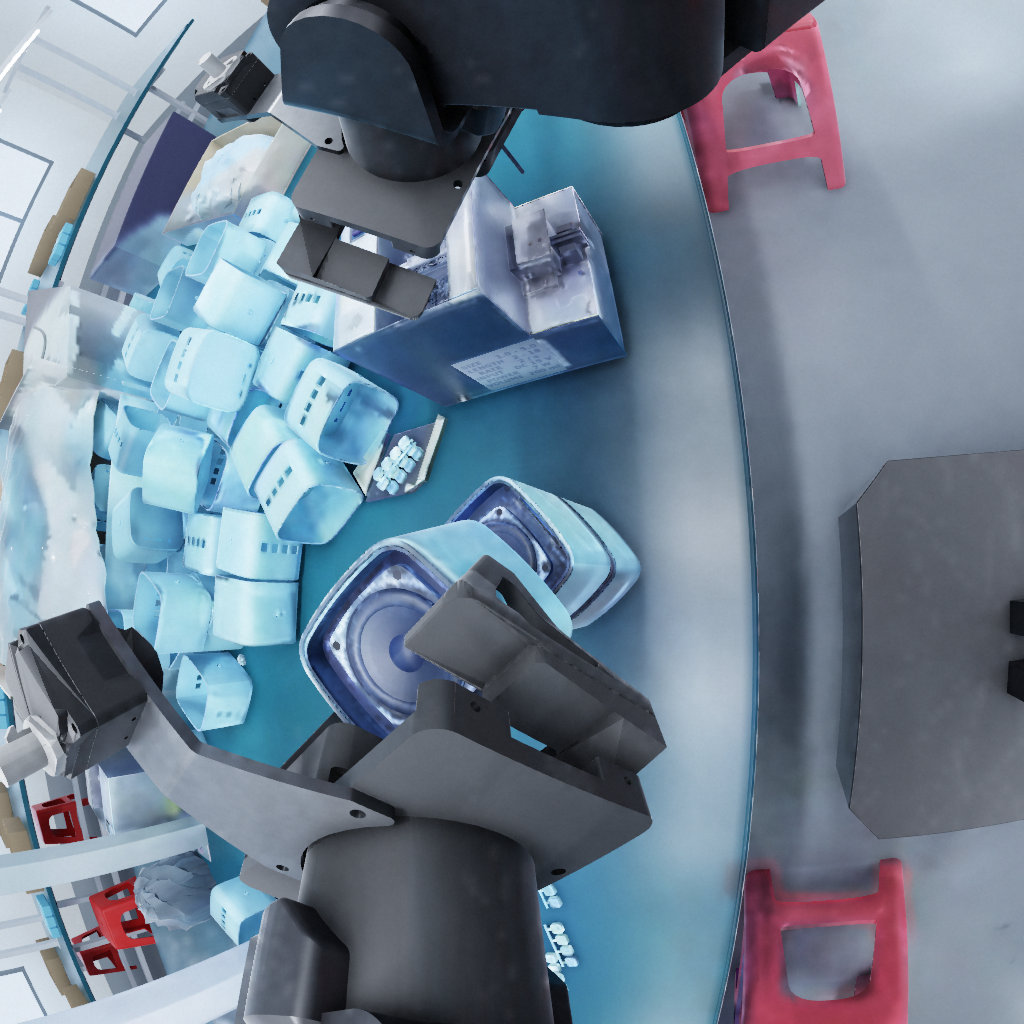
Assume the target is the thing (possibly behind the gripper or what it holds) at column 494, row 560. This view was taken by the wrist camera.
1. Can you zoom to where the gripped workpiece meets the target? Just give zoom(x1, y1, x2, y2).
zoom(250, 280, 780, 810)
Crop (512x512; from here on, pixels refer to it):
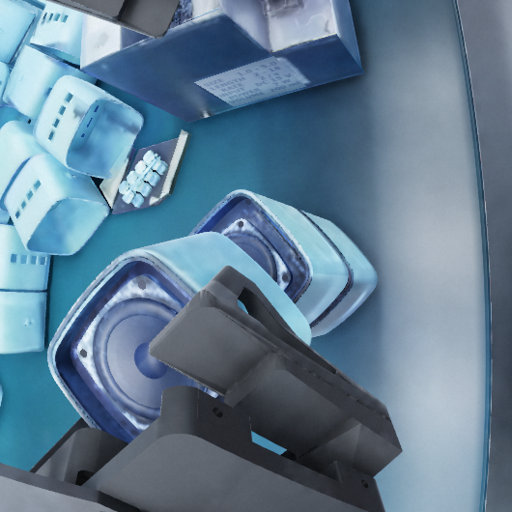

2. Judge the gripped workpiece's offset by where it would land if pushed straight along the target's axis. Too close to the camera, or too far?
Too close.

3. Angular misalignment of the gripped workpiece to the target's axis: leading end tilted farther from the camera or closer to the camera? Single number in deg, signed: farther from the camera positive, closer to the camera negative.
9

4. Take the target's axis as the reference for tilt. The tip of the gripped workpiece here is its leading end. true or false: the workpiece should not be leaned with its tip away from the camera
true

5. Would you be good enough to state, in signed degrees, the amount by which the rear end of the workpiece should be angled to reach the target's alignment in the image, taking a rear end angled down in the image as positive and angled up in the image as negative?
-12°

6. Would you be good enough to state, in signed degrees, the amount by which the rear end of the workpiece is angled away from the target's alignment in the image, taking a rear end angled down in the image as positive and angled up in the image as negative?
+12°
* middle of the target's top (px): [235, 270]
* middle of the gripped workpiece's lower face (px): [215, 329]
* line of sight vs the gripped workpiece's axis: 28°
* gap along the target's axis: 44.2 mm
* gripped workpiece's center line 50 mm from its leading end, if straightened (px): [145, 336]
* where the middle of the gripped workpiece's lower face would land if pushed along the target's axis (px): [259, 323]
